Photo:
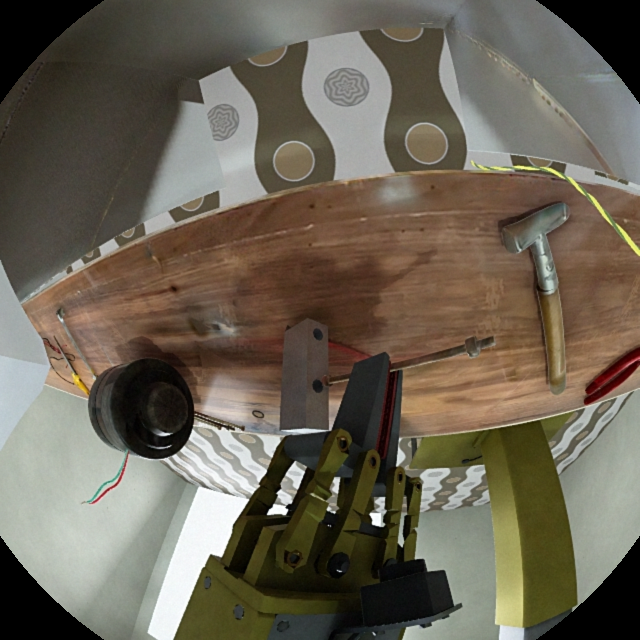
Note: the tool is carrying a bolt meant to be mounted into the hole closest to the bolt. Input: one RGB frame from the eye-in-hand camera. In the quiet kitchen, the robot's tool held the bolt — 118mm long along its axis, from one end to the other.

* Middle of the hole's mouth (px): (317, 386)
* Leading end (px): (325, 381)
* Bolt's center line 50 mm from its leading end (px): (382, 369)
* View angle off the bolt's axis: 43.0 degrees
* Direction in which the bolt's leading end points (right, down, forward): [-0.66, 0.29, 0.70]
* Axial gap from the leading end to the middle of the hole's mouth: 8.8 mm
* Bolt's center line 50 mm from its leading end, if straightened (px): (381, 363)
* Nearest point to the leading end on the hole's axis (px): (325, 383)
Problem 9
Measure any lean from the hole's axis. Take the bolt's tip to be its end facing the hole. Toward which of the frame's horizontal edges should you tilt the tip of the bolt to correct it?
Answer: Toward the bottom edge
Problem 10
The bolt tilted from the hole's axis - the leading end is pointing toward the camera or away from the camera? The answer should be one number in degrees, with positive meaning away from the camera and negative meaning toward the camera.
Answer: 1.4
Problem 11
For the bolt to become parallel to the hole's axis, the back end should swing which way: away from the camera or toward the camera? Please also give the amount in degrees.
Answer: Away, 1.4 degrees
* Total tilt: 4.4 degrees
